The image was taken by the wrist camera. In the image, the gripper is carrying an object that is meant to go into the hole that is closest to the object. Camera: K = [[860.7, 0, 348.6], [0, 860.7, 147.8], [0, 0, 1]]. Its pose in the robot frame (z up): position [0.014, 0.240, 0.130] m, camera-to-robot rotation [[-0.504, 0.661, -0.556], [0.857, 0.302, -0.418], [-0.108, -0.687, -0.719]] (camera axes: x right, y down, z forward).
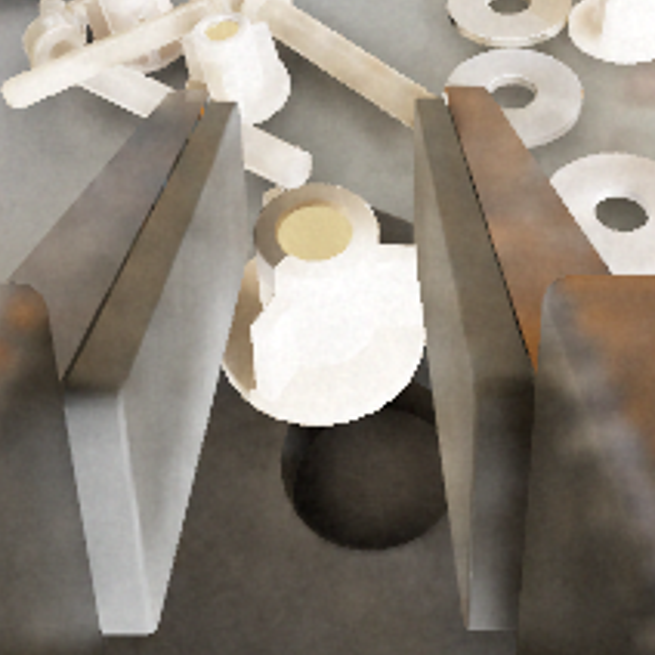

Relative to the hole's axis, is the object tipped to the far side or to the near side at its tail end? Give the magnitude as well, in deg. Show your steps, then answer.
If it were straight, the object would be seen about 33° from end-on
It's seen about 32° from end-on
Its tail end leans 33 - 32 = 1° to the near side, so its leading end points to the far side
Answer: 1° to the near side
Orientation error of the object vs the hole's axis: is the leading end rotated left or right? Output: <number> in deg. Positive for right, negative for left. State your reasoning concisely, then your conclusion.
Leading end at (321, 328)
10 mm back along its center line: (318, 278)
If it were straight, that would be at (308, 278)
The difference has a component of 9.2 px right
At about 9.38 px/mm, that's 9.2 / 9.38 = 1.0 mm
Its tail end leans asin(1.0 / 10) = 6° that way, so its leading end points left
Answer: -6
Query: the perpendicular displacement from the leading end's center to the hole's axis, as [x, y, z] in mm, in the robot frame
[1.2, 4.6, 0.0]
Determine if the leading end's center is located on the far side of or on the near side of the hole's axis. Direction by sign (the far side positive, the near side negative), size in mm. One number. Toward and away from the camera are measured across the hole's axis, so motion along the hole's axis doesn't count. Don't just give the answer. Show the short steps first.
Leading end at (321, 328), hole at (371, 454)
Gap along the axis ≈ 26.4 mm
Pushed straight in, it lands at (346, 431)
Its miss has a component of 28.4 px to the far side
Scale that way ≈ 7.02 px/mm
Offset = 28.4 / 7.02 = 4.0 mm
Answer: 4.0
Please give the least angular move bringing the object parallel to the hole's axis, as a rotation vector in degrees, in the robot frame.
[5, 3, 0]
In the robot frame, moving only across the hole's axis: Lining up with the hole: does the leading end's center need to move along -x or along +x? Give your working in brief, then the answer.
Move right ≈ 2.6 mm, along [-0.67, 0.74, 0.00]
Move to the far side ≈ -4.1 mm, along [-0.74, -0.67, 0.00]
x: 2.6 × -0.67 + -4.1 × -0.74 = 1.3 mm
Answer: +x
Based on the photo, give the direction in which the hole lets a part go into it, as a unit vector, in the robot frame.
[0.00, 0.00, -1.00]
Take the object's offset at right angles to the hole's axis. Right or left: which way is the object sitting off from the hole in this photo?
left
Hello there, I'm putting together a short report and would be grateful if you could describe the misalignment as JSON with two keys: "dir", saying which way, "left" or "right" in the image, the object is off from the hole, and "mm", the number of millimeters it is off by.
{"dir": "left", "mm": 2.6}
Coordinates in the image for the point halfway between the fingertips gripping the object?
(329, 174)
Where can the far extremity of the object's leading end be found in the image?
(303, 247)
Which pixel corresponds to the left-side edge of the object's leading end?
(217, 348)
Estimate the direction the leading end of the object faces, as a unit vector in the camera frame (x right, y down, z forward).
[0.01, 0.69, 0.72]
